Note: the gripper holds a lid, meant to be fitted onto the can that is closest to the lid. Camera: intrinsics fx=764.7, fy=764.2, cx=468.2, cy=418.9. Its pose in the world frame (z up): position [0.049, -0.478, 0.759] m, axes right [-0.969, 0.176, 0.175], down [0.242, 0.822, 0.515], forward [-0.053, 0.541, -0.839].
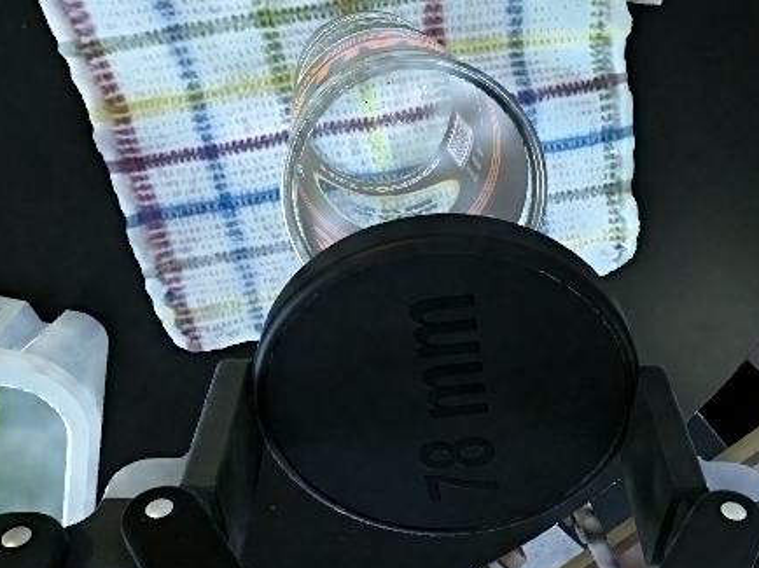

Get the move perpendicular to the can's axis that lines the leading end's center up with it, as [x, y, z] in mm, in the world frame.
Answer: [-6.5, -18.1, 0.0]

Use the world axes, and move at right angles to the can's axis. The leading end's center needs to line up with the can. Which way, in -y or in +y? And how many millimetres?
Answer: 18.1 mm -y

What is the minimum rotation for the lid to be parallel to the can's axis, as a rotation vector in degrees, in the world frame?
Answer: [8, -9, 0]

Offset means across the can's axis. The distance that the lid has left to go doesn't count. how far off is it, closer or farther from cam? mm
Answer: farther, 17.1 mm

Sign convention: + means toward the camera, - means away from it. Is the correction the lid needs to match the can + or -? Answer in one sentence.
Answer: The correction is +.

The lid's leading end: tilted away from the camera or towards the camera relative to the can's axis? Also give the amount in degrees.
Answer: 7.1° towards

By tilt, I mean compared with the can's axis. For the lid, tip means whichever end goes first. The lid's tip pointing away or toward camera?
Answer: toward
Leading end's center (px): (447, 384)
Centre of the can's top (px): (418, 201)
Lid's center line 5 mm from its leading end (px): (447, 399)
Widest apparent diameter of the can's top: 272 px
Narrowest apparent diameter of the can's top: 264 px
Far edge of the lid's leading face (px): (497, 502)
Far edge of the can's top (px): (459, 316)
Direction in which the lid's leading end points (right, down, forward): [-0.04, -0.66, 0.75]
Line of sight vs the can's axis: 16.8°
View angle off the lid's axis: 38.7°
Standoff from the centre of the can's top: 72.3 mm
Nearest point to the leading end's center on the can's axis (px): (461, 300)
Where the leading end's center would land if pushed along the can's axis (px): (409, 266)
